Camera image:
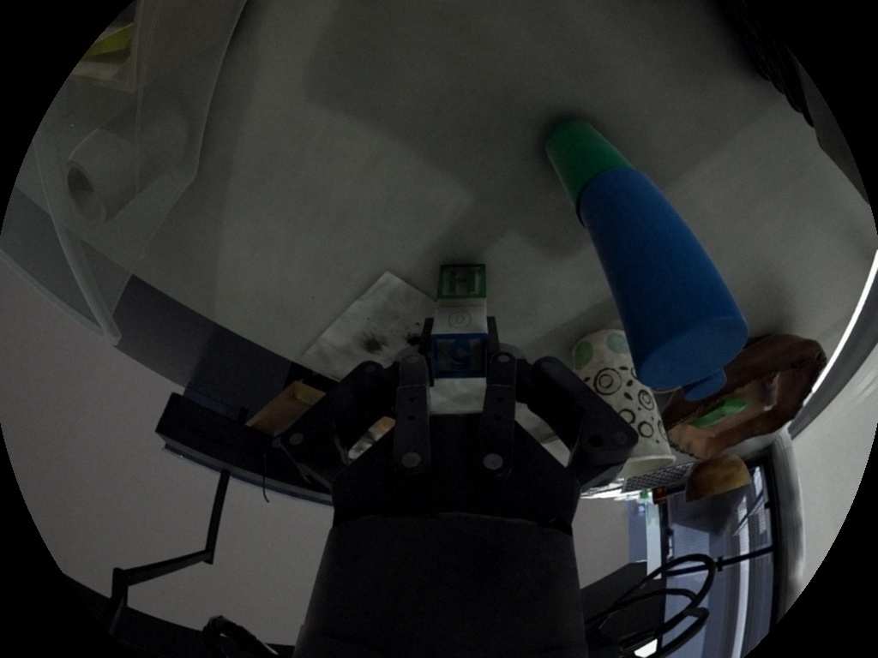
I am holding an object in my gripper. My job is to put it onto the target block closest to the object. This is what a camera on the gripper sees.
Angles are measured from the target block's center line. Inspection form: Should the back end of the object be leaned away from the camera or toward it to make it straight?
The back end should be leaned 21.9° away from the camera.
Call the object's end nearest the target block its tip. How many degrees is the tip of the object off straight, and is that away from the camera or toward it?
21.9°, away from the camera
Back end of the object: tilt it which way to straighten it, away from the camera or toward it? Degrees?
Away from the camera, 21.9°
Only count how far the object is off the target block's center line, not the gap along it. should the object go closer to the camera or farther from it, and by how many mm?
closer to the camera, 3 mm
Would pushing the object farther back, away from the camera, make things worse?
Yes
